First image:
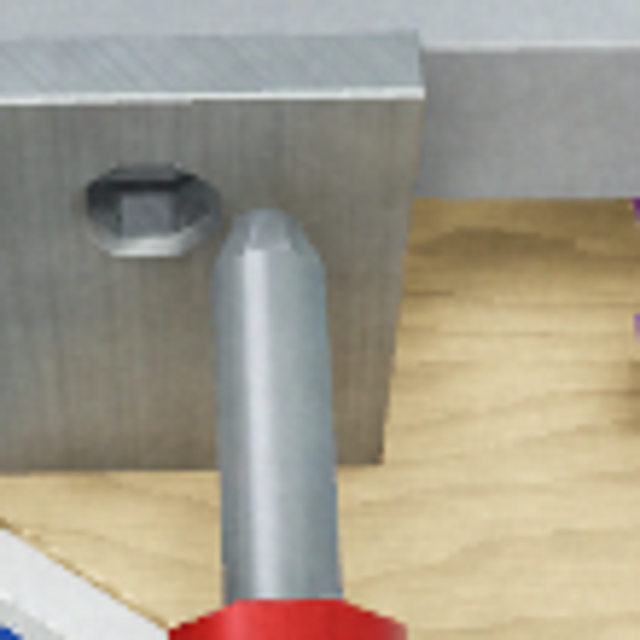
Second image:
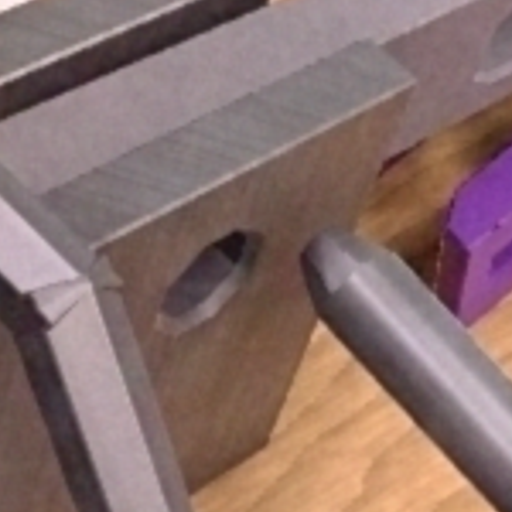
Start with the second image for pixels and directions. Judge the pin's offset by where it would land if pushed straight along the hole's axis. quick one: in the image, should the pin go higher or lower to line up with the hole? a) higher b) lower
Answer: b

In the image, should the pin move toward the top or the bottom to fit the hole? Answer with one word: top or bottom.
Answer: bottom

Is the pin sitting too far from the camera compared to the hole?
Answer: Yes

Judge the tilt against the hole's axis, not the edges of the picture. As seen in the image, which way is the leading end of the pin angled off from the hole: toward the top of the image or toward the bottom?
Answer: top

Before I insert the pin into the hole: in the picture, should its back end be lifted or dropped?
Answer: Lifted

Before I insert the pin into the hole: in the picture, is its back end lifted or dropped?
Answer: Dropped

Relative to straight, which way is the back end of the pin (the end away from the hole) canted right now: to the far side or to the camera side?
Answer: Far side

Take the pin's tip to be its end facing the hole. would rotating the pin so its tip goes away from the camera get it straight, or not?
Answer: yes
